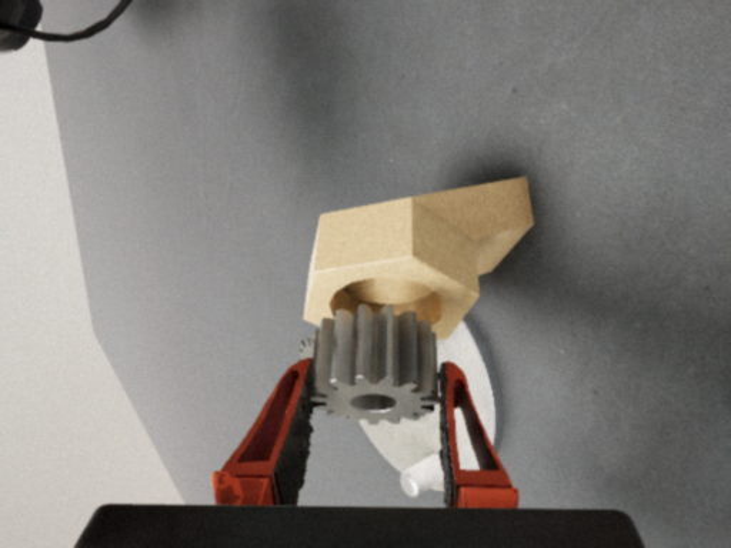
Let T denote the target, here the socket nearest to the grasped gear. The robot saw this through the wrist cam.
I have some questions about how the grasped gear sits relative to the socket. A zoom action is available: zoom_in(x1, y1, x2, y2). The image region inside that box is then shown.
zoom_in(270, 190, 510, 430)
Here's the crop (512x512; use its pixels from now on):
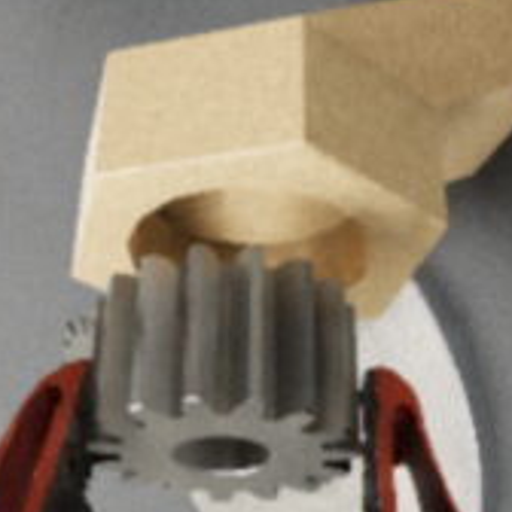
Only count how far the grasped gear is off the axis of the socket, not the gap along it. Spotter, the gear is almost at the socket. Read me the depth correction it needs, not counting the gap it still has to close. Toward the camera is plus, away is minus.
-4.4 mm
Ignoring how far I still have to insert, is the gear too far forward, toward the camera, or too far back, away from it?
It's too far forward.
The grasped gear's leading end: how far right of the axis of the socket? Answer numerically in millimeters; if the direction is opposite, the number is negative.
-3.9
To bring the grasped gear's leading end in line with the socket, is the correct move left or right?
Right
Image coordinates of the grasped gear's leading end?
(225, 310)
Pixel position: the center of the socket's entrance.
(250, 255)
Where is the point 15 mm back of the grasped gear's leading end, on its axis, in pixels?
(223, 394)
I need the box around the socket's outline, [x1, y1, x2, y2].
[127, 187, 375, 311]
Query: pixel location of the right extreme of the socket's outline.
(374, 259)
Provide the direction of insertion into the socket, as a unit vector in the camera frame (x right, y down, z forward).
[0.04, -0.83, 0.56]
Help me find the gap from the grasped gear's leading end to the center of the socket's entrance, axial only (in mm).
13.3
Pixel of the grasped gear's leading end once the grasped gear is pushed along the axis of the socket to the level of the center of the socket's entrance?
(228, 241)
